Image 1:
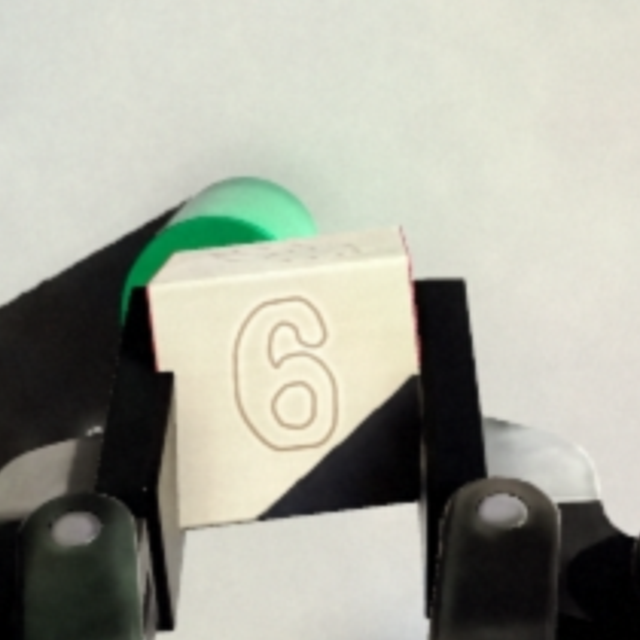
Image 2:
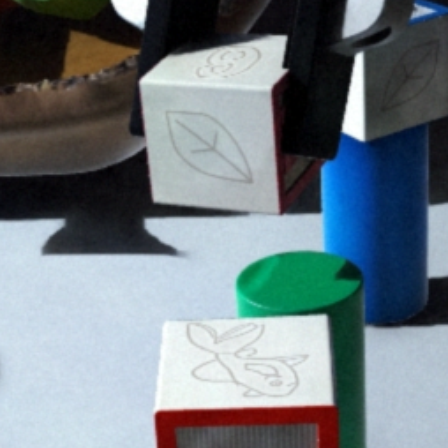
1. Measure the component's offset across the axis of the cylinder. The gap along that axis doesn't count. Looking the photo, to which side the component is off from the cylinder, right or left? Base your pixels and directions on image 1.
Right
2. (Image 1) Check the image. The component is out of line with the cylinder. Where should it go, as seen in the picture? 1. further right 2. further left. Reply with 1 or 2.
2
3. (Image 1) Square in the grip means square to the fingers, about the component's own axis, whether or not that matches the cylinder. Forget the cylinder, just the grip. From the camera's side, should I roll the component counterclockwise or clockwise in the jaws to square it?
clockwise
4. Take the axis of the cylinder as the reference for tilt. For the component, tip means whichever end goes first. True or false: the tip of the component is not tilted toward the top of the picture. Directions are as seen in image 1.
True
